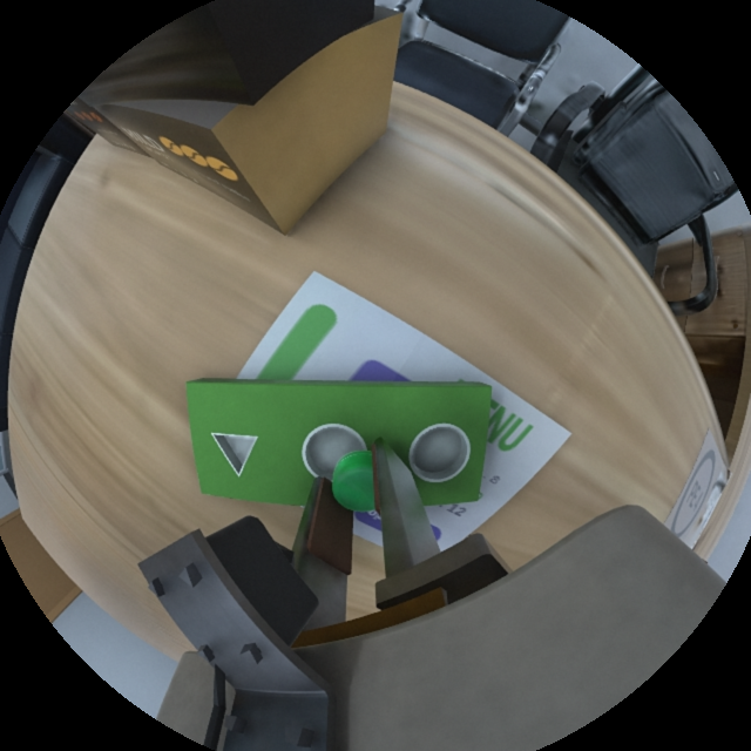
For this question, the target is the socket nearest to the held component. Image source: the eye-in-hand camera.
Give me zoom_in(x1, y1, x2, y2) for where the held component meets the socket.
zoom_in(240, 360, 440, 560)
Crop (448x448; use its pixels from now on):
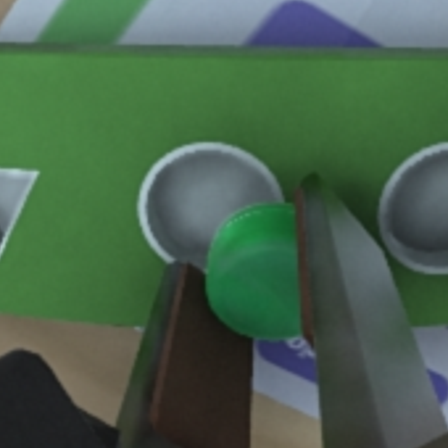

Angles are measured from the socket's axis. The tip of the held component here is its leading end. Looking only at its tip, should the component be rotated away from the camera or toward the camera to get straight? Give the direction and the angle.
Away from the camera, 10°

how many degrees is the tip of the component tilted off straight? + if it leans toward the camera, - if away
+10°

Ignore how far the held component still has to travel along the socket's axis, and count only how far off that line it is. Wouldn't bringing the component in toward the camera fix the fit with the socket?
Yes

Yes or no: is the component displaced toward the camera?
No

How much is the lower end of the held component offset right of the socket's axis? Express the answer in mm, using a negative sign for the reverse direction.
15.4

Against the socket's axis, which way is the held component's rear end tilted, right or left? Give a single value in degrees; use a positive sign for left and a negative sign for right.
-2

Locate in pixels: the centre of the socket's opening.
x=211, y=213

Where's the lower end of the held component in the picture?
x=273, y=254

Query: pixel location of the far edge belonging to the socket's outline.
x=206, y=271

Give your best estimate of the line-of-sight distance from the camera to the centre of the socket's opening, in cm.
14.9 cm

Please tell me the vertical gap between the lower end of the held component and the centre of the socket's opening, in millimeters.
3.4

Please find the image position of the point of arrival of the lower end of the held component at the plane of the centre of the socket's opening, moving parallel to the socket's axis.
x=273, y=247
